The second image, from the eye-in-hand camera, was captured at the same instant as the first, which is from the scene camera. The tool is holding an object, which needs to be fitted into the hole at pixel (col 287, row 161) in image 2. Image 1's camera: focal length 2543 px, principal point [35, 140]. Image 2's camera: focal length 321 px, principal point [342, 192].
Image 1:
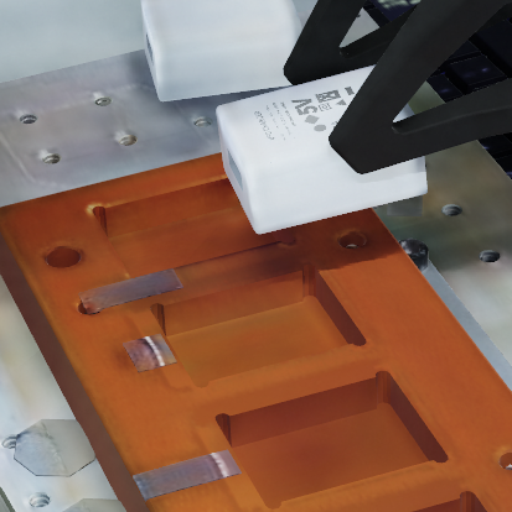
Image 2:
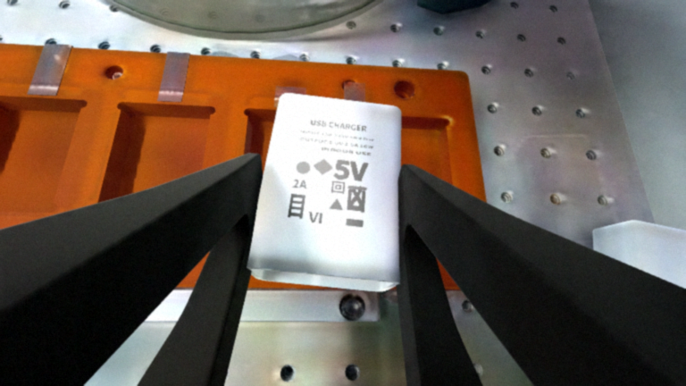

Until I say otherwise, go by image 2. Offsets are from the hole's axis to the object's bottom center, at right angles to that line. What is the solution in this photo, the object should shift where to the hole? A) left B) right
A

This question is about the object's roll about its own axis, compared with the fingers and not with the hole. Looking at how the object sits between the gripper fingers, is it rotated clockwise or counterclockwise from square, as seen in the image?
Clockwise

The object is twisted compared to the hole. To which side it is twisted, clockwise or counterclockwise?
Clockwise

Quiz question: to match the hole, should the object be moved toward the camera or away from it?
Away from it

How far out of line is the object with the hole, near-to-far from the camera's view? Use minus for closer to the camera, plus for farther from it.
-28 mm

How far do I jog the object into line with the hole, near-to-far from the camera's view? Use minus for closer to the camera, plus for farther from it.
+28 mm

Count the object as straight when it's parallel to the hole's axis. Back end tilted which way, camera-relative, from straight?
Away from the camera.

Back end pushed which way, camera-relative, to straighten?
Toward the camera.
